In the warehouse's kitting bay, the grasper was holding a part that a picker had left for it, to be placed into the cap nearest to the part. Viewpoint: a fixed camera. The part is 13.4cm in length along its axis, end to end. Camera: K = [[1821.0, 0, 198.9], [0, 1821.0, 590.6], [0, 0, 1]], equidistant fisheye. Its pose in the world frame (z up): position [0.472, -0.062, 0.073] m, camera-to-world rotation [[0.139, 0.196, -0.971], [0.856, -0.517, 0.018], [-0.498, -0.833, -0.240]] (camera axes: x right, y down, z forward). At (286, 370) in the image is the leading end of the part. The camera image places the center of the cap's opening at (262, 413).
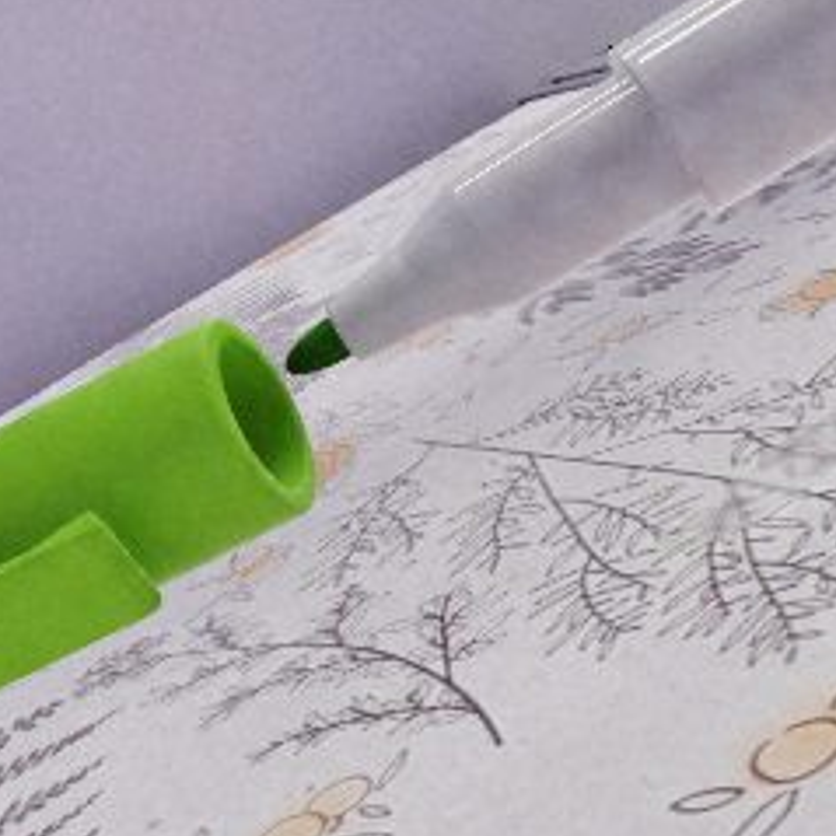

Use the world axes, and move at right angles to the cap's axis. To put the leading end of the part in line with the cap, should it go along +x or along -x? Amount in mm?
+x, 4.8 mm
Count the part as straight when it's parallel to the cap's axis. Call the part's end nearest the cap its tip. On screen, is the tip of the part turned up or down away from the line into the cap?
down
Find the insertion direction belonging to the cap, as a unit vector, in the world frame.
[-0.41, -0.91, 0.00]
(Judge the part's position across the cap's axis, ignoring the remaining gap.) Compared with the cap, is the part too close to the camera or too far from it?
Too far
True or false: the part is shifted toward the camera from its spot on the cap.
False
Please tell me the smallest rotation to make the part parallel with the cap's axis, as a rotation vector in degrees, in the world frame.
[-4, 2, -10]
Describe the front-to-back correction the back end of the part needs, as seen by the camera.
Leaning toward the camera
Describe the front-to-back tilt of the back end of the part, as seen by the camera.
Leaning away from the camera
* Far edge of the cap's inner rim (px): (284, 402)
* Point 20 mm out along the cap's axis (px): (615, 240)
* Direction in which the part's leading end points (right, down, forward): [-0.83, 0.51, 0.23]
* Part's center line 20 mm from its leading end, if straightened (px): (621, 203)
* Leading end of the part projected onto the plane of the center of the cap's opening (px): (275, 375)
